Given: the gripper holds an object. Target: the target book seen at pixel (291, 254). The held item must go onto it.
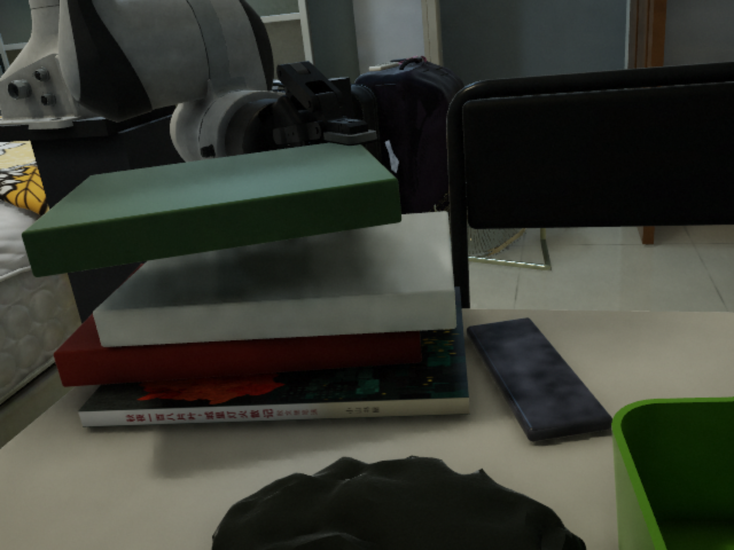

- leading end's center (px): (228, 214)
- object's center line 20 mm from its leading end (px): (222, 181)
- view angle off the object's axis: 77°
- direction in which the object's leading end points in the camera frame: [0.11, 0.93, 0.34]
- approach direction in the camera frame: [0.10, 0.93, 0.37]
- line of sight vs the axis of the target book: 71°
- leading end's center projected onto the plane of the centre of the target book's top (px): (238, 271)
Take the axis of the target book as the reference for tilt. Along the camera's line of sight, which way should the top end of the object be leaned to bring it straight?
Toward the camera
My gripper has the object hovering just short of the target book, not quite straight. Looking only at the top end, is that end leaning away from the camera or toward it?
Away from the camera.
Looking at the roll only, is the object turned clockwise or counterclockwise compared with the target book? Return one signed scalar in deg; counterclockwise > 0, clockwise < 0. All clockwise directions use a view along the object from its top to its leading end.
14
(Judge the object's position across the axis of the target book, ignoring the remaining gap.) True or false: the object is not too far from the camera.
True
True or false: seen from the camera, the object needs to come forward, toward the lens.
False
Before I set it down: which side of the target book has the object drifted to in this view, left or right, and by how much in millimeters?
Left, 33.9 millimeters
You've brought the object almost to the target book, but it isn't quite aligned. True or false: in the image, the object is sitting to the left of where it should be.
True
